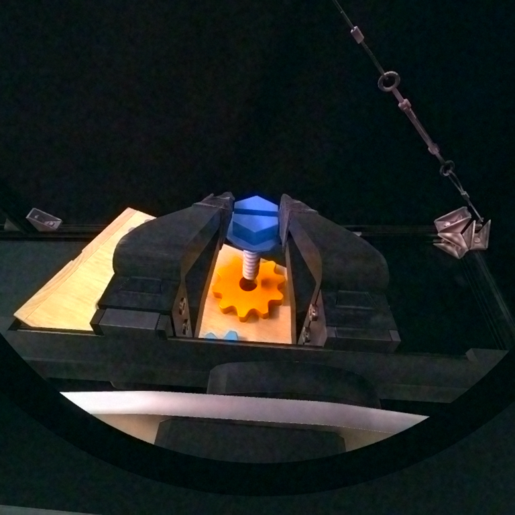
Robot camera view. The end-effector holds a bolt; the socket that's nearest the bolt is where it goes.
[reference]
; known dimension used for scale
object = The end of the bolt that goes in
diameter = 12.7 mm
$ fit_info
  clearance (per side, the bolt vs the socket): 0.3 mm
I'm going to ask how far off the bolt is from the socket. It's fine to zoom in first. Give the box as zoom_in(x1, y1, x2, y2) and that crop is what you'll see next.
zoom_in(210, 220, 310, 320)
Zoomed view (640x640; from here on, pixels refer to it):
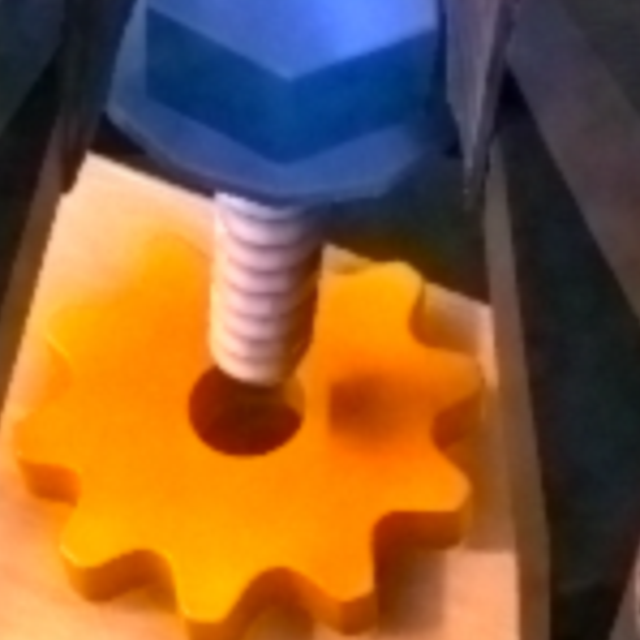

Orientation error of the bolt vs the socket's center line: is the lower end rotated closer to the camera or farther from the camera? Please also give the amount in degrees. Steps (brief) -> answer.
If it were straight, the bolt would be seen about 34° from end-on
It's seen about 33° from end-on
Its back end leans 34 - 33 = 1° closer to the camera, so its lower end points farther from the camera
Answer: Farther, 1°

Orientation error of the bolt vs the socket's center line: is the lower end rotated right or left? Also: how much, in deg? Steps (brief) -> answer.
Lower end at [260, 342]
50 mm back along its center line: [290, 26]
If it were straight, that would be at [219, 25]
The difference has a component of 69.6 px right
At about 11.52 px/mm, that's 69.6 / 11.52 = 6.0 mm
Its back end leans asin(6.0 / 50) = 7° that way, so its lower end points left
Answer: Left, 7°

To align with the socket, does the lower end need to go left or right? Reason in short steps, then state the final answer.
Lower end at [260, 342], socket at [247, 404]
Gap along the axis ≈ 12.4 mm
Pushed straight in, it lands at [268, 402]
Its miss has a component of 20.8 px right
Scale that way ≈ 8.79 px/mm
Offset = 20.8 / 8.79 = 2.4 mm
Answer: Left

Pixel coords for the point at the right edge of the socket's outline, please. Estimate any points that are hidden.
[306, 396]

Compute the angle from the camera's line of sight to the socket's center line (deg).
32°

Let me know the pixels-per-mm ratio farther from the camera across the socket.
7.5

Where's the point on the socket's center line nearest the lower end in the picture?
[238, 344]
